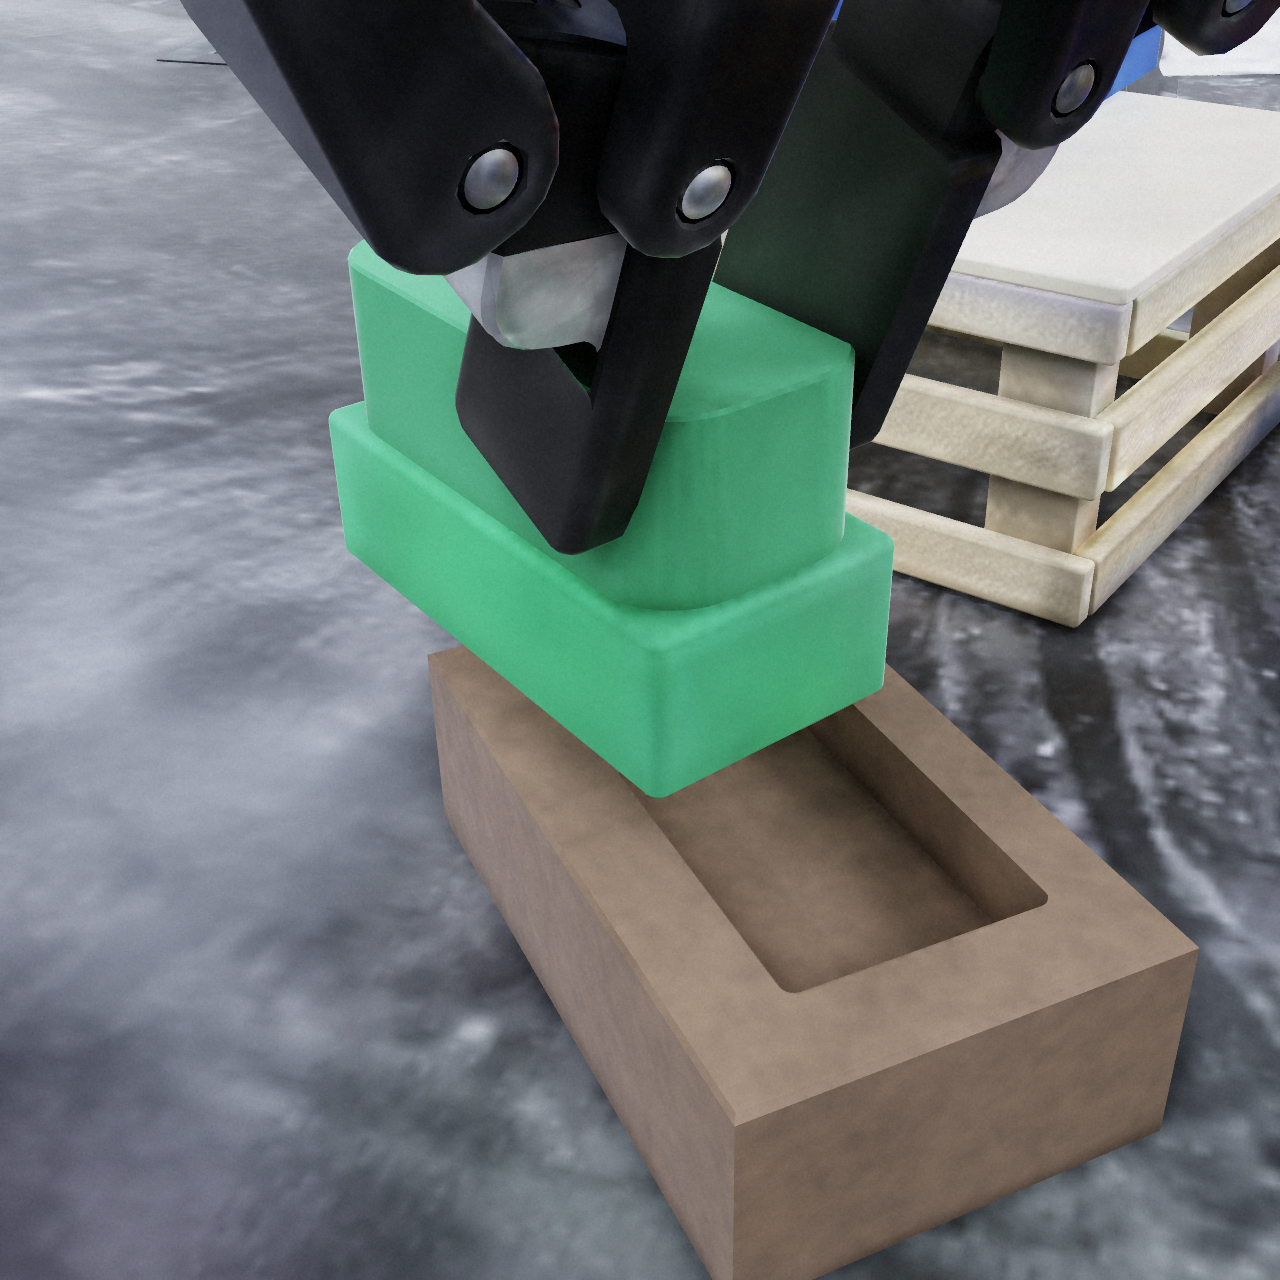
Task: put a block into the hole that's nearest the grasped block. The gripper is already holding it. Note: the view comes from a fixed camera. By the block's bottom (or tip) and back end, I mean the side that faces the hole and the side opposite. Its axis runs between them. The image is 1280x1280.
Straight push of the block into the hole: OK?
Not yet. Roll the block 13° clockwise, as seen from its back end. Shift the block 0.0207 m to the right and 0.0054 m nearer to the camera. Then push it straight in.
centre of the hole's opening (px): [775, 778]
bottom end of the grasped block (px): [595, 611]
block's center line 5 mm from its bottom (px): [594, 574]
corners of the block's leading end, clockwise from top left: [341, 546], [551, 471], [889, 686], [655, 803]
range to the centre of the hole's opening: 19.2 cm
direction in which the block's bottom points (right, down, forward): [0.02, 0.83, 0.55]
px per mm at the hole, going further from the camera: 5.1
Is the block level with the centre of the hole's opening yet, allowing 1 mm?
no
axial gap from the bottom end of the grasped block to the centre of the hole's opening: 0.0199 m
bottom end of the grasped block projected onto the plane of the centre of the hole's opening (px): [601, 752]
